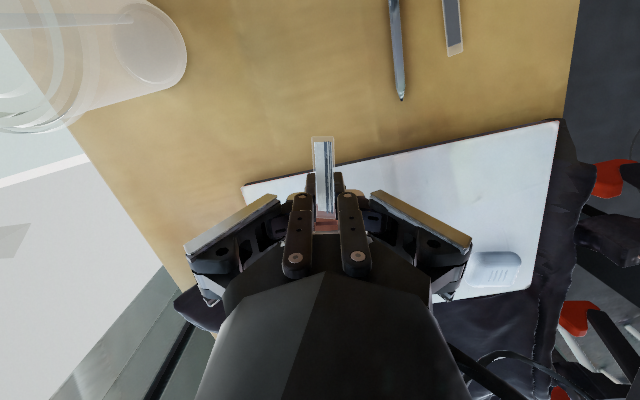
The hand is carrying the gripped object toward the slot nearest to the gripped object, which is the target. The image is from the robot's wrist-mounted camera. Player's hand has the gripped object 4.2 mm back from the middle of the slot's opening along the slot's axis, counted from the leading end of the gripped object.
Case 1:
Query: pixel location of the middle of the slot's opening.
(326, 223)

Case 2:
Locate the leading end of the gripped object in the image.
(326, 217)

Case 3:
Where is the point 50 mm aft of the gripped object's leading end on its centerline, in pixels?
(323, 159)

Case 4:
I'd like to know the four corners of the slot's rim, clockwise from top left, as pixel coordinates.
(315, 221), (337, 221), (337, 224), (315, 225)

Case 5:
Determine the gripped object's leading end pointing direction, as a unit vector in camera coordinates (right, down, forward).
[0.05, 0.90, 0.43]

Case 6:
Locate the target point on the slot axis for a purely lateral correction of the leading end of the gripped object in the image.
(326, 219)

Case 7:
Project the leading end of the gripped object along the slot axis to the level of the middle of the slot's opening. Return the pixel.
(326, 222)

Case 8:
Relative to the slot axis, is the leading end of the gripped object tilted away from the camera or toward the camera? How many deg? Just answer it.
toward, 1°

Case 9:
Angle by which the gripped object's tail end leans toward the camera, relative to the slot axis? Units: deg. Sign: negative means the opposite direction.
-1

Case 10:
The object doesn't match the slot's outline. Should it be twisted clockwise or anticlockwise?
anticlockwise

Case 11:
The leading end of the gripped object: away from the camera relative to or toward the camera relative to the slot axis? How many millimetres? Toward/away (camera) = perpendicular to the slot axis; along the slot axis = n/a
away, 2 mm

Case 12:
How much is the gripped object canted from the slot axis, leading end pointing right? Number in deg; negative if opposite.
0
